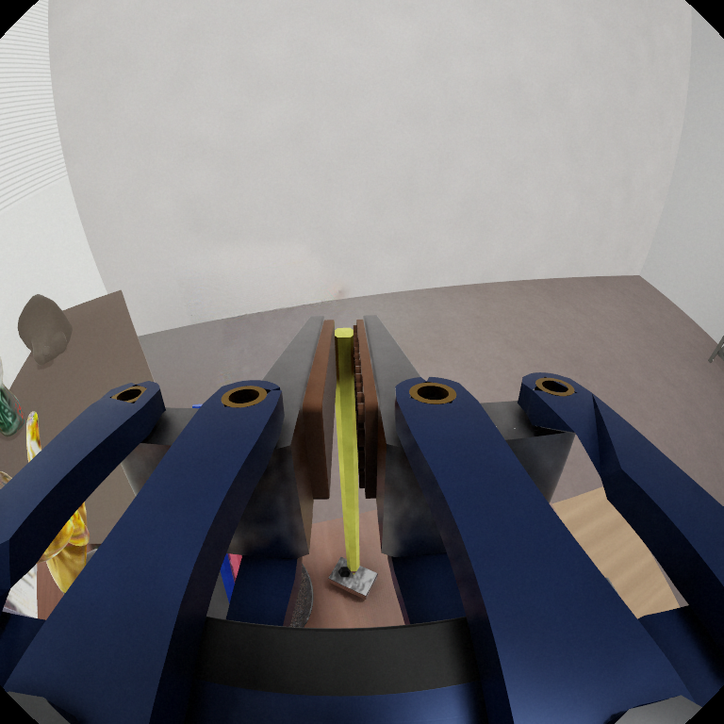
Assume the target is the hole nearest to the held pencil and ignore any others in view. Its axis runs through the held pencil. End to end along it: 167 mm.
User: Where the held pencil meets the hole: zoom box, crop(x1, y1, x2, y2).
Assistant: crop(300, 540, 400, 640)
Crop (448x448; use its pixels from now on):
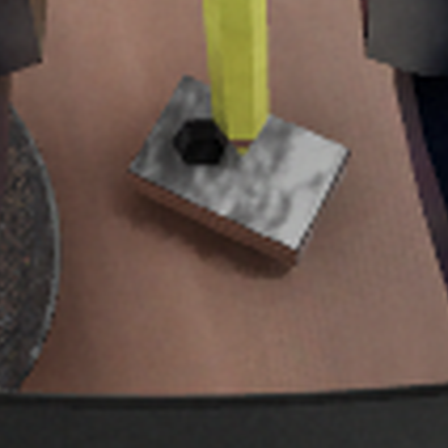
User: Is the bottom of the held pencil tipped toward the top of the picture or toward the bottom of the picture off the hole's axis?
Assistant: Down
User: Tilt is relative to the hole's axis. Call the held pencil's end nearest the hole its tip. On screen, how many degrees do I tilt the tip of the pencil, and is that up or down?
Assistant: 12°, up
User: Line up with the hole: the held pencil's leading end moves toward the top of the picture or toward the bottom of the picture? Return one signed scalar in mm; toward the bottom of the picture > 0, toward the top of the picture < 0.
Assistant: -2.1
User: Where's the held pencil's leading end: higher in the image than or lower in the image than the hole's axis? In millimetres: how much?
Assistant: Lower, 2.1 mm
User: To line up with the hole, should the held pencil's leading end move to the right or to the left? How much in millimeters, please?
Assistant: Left, 6.2 mm
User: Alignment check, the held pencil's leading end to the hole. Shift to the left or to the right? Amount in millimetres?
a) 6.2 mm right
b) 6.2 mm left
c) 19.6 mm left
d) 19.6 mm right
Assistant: b
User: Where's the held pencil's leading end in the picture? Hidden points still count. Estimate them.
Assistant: (242, 151)
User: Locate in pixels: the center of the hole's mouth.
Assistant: (200, 142)
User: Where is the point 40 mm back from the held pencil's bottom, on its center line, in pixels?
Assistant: (236, 27)
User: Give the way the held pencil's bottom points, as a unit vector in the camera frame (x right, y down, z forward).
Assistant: [0.00, 0.86, 0.51]
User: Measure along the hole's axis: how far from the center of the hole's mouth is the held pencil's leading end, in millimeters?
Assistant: Can't tell exactly from nearly end-on: about 0 to 21 mm. A look from the side would help.
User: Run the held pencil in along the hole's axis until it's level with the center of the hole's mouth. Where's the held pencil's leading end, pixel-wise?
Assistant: (243, 156)
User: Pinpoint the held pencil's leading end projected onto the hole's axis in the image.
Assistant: (199, 136)
